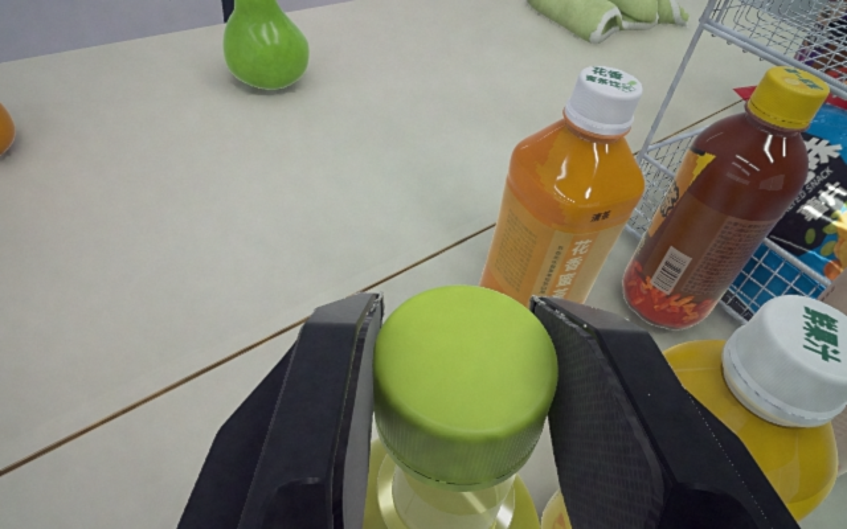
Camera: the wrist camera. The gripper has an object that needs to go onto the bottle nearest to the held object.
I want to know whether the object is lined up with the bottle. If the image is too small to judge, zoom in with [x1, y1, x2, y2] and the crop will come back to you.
[300, 259, 570, 529]
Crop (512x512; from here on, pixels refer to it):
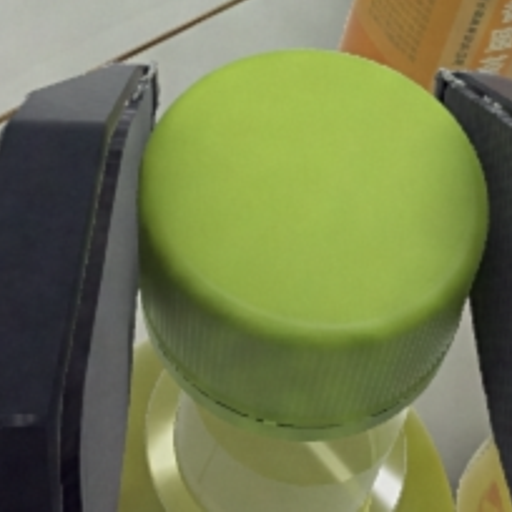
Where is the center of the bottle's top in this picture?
[299, 371]
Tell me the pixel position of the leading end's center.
[297, 286]
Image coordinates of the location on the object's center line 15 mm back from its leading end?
[310, 195]
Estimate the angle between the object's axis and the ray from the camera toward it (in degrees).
29 deg
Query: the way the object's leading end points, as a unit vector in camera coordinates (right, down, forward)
[-0.03, 0.69, 0.72]
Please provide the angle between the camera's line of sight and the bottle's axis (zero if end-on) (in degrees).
28 deg
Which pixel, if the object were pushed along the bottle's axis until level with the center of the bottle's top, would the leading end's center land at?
[267, 383]
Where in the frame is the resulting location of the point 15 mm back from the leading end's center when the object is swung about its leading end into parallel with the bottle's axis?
[325, 193]
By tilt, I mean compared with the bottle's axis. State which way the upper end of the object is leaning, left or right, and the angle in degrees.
Left, 4 degrees
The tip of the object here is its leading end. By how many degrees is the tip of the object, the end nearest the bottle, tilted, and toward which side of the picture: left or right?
4° to the right
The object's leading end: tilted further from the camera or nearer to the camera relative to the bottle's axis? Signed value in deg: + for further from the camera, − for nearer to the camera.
3
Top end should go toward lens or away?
away
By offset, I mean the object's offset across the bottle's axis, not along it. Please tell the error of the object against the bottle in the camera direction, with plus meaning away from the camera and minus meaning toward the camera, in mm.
-3 mm
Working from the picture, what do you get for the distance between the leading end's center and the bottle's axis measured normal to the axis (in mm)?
4 mm
